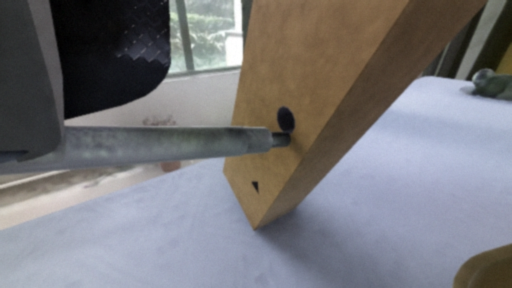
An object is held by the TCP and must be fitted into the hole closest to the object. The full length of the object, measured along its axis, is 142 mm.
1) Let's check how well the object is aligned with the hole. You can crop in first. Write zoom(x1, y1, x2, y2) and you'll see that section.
zoom(210, 100, 310, 200)
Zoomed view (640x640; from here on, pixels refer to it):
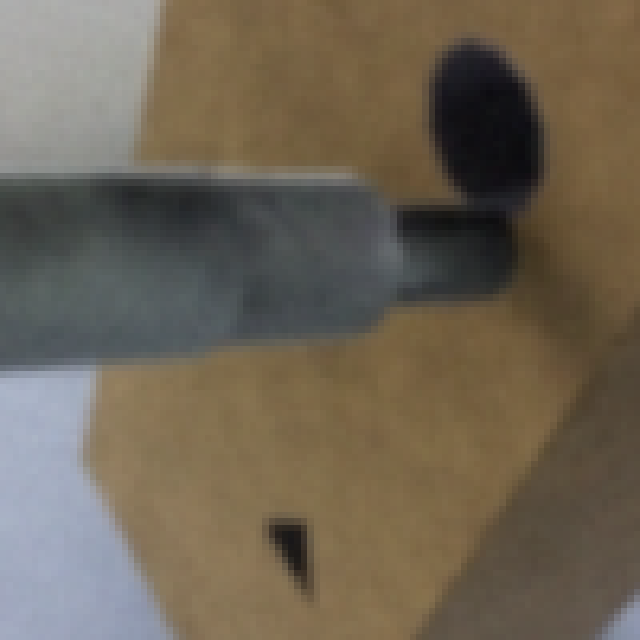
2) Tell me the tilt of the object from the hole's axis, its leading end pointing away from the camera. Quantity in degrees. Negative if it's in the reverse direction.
+10.5
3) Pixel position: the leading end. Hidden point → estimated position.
(482, 252)
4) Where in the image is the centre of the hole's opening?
(483, 131)
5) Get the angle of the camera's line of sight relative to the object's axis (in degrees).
45.6°
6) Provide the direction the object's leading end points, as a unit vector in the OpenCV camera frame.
[0.80, -0.03, 0.60]
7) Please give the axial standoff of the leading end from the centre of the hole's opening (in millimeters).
1.5 mm
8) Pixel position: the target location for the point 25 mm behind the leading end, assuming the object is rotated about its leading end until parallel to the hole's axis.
(104, 383)
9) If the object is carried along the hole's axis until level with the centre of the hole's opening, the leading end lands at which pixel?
(501, 245)
